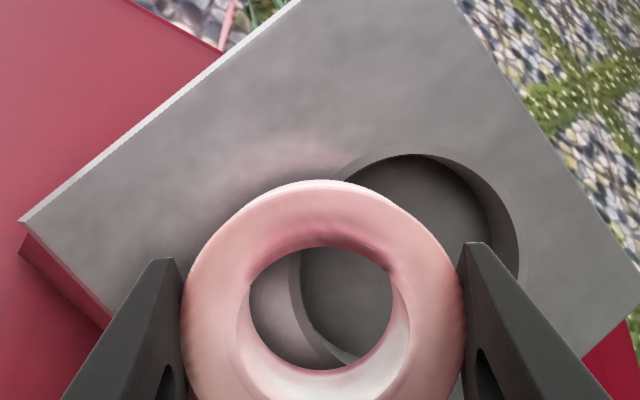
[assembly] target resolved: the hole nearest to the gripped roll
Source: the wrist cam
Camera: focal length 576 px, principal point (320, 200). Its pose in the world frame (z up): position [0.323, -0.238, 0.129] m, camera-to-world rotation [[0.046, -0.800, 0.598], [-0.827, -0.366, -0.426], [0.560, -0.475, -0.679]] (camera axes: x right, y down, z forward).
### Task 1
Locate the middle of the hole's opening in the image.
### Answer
(413, 269)
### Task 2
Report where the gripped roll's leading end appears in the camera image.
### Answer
(321, 300)
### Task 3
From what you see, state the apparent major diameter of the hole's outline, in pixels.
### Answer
231
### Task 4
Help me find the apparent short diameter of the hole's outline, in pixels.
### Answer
214
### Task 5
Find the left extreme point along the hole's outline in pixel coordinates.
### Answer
(299, 275)
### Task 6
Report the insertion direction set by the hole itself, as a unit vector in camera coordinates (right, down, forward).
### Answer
[-0.20, -0.11, 0.97]
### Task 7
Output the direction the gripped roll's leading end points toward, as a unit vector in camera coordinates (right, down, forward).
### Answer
[-0.01, -0.09, 1.00]
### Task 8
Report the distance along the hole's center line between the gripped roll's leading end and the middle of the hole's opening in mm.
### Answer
5.6 mm
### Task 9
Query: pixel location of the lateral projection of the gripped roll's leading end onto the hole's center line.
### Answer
(424, 276)
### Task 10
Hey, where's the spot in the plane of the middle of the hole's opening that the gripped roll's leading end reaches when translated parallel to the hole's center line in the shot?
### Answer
(315, 292)
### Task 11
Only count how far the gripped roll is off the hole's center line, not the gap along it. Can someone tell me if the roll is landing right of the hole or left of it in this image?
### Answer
It's landing left of it.
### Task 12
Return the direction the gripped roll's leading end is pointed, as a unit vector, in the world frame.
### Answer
[0.67, -0.38, -0.64]
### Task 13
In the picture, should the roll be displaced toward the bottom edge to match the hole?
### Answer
No
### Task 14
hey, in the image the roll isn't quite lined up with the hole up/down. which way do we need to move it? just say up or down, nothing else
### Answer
up
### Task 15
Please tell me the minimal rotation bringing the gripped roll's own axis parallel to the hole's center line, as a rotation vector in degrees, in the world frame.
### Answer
[8, 4, 6]
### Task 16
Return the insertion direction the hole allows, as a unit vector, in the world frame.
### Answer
[0.66, -0.21, -0.72]
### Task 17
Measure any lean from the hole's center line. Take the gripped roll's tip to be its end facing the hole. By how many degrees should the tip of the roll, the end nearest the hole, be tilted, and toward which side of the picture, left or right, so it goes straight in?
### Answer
11° to the left
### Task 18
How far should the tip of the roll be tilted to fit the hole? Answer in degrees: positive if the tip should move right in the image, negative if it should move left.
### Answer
-11°
